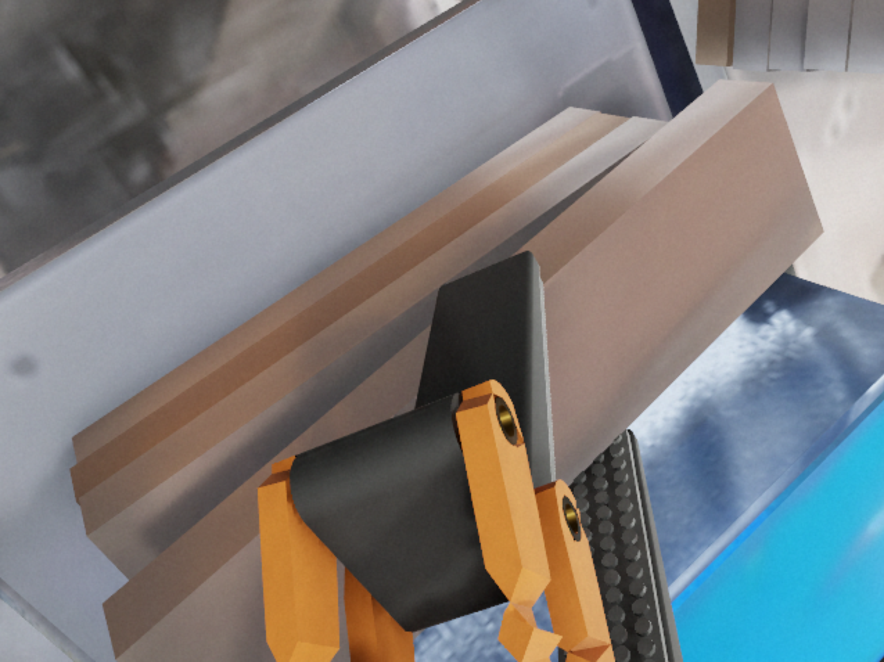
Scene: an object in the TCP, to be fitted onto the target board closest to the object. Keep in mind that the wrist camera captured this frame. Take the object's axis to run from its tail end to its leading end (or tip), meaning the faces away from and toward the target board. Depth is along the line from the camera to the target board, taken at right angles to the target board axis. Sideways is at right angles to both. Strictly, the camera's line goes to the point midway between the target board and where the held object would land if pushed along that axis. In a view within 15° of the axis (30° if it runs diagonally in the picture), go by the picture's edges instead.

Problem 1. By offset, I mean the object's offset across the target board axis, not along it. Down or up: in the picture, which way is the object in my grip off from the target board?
up
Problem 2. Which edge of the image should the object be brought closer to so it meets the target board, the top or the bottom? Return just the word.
bottom
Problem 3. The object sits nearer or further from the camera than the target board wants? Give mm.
Nearer, 6.8 mm.
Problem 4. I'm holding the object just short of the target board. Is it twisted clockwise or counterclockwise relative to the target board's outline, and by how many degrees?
Counterclockwise, 4 degrees.
